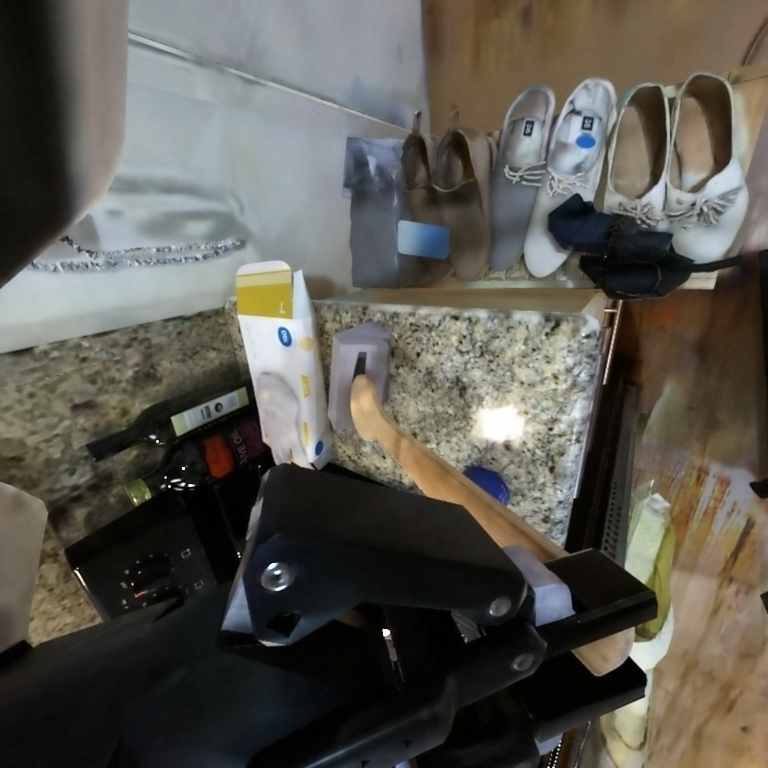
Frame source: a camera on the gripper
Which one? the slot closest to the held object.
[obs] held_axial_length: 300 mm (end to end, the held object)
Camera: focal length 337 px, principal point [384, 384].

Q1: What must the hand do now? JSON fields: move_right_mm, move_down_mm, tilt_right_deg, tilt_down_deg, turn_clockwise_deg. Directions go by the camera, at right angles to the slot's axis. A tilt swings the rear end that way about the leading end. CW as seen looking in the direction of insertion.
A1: {"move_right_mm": 8.6, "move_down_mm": -9.3, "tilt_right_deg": 0, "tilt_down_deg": 9, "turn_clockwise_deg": 0}

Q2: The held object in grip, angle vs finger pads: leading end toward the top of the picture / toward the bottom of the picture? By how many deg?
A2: 0 degrees

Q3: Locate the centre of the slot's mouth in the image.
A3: [357, 385]

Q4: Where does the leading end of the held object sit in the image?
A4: [352, 396]

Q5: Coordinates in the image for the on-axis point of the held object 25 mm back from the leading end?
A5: [358, 402]

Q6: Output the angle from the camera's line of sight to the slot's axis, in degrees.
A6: 27

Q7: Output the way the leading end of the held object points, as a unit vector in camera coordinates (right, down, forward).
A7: [-0.33, -0.21, 0.92]

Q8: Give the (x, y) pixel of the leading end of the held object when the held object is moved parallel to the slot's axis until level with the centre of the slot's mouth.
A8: [350, 393]

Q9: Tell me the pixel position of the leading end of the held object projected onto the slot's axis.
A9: [359, 387]
